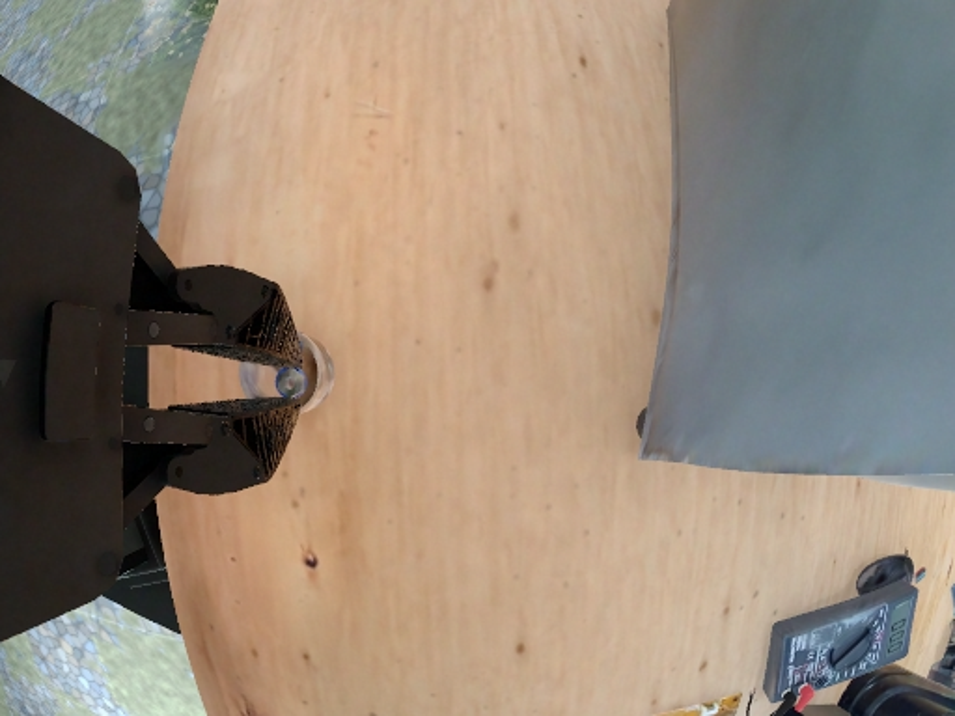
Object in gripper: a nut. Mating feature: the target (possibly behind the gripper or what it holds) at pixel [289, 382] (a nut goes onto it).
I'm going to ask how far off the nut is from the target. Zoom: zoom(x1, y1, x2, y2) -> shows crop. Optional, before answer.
zoom(200, 290, 390, 480)
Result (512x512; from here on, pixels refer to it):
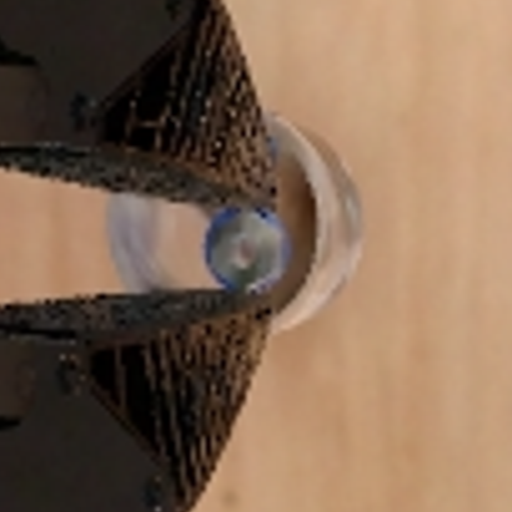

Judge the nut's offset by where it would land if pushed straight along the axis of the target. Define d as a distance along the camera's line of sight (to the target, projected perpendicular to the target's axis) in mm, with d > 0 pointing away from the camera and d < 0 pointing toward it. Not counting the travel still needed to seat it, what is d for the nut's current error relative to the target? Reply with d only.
-8.5

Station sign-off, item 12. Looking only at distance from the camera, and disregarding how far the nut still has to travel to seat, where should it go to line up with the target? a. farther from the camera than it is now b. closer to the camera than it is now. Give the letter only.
a

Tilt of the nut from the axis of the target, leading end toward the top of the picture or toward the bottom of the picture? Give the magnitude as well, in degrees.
Can't tell exactly from this view: probably between 7 degrees up and 36 degrees down. I'd look again from closer, or from another side.

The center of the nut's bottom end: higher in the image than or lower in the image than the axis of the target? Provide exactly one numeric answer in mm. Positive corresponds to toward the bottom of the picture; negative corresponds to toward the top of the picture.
0.3

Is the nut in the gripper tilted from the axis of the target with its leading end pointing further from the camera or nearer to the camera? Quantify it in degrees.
Can't tell exactly from this view: somewhere between 41 degrees nearer and 6 degrees further. A closer look or another angle would help.

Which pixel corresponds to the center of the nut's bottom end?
(252, 250)

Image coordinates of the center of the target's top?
(242, 248)

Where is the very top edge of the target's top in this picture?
(243, 204)

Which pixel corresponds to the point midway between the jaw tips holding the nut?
(249, 250)

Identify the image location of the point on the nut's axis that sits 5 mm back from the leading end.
(242, 250)

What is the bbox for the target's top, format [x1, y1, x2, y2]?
[203, 205, 282, 292]

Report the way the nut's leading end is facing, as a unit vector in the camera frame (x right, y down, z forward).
[-0.07, 0.06, 1.00]

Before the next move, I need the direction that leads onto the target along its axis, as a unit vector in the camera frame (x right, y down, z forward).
[-0.06, 0.06, 1.00]

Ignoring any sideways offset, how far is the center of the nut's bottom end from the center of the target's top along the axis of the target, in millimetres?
Unclear from this far: about 5 to 29 mm. A closer look would help.

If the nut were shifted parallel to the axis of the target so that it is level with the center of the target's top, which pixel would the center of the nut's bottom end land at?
(285, 251)
